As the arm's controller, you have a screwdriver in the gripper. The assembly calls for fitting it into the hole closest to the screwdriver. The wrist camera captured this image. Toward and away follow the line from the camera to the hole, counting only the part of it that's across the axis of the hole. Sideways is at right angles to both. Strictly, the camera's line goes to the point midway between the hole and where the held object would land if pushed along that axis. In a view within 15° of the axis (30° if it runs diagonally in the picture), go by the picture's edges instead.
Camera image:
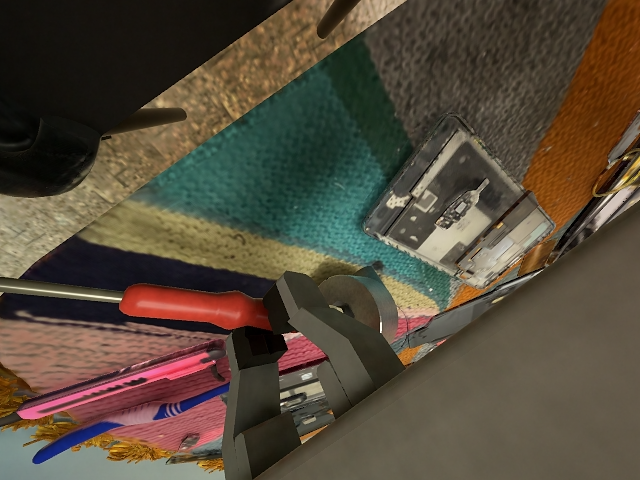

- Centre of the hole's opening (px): (340, 317)
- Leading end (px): (334, 320)
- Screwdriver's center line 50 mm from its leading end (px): (256, 312)
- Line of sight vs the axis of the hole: 34 deg
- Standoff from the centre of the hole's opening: 6 mm
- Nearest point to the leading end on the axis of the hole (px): (334, 318)
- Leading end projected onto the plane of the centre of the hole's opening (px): (340, 319)
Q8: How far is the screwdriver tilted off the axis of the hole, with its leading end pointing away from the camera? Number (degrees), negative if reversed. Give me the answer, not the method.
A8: -2
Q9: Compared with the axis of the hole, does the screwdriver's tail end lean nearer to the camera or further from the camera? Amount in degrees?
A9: Further, 2 deg
